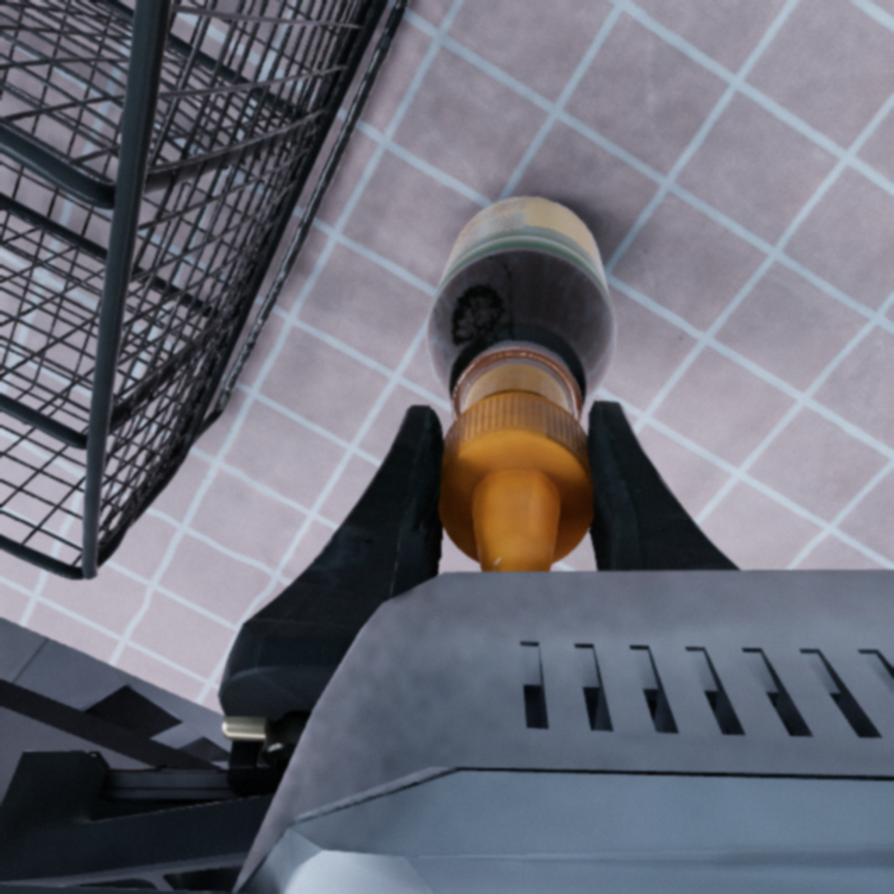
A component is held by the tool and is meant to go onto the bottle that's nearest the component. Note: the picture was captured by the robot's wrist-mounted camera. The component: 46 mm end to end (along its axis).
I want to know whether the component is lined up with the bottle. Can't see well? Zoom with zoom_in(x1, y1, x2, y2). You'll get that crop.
zoom_in(340, 310, 740, 710)
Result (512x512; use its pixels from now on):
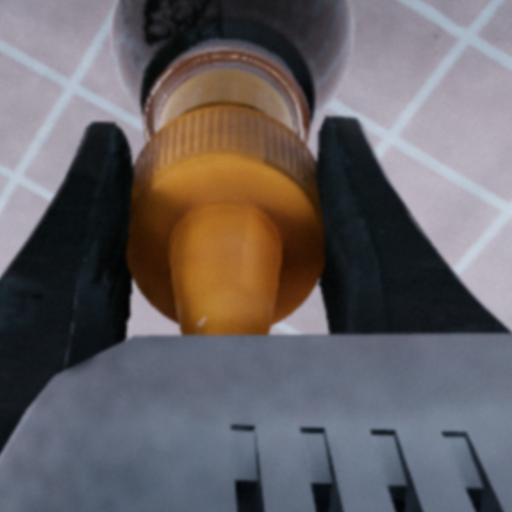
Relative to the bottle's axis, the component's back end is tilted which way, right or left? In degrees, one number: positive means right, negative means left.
1
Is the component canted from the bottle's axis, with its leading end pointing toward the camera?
no
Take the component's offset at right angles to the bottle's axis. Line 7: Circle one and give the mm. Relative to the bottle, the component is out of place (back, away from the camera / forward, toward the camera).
Forward, toward the camera, 1.5 mm
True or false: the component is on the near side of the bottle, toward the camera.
True
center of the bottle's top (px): (223,168)
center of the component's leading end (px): (225,197)
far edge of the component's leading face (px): (220,284)
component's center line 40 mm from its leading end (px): (223,318)
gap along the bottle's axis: 0.0138 m
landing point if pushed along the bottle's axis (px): (227,160)
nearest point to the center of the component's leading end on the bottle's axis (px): (221,205)
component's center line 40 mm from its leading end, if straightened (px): (217,337)
